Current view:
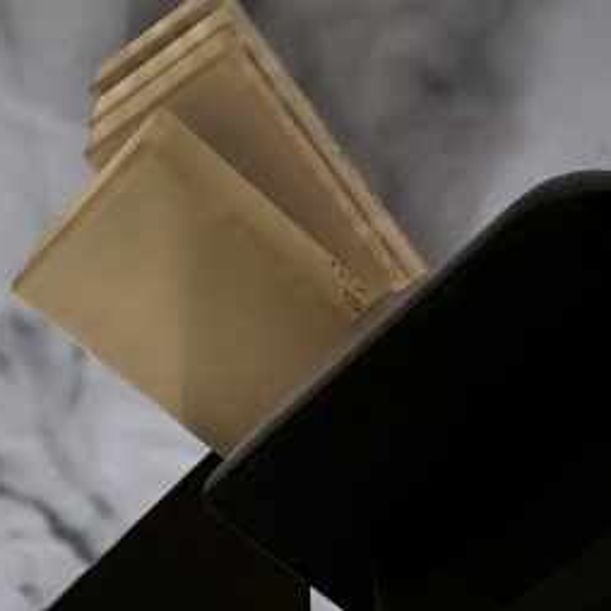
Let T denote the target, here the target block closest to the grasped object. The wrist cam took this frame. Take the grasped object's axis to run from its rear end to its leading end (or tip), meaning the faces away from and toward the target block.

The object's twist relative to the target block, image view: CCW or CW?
CCW
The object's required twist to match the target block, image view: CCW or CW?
CW
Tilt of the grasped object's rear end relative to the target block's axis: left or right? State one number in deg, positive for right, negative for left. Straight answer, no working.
-5
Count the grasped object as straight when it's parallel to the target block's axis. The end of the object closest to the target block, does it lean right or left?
It leans right.
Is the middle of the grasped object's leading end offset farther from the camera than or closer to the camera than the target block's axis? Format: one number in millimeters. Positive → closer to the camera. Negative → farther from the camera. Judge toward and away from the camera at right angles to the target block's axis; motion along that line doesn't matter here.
-1.7
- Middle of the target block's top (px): (315, 314)
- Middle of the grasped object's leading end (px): (324, 368)
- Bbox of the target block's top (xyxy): [75, 44, 519, 529]
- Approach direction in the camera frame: [-0.06, -0.45, 0.89]
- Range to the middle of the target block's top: 15.3 cm
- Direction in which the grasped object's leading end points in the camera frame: [0.02, -0.46, 0.89]
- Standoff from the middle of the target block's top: 13.0 mm
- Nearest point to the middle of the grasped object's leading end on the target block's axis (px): (322, 357)
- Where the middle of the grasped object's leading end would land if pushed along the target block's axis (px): (316, 325)
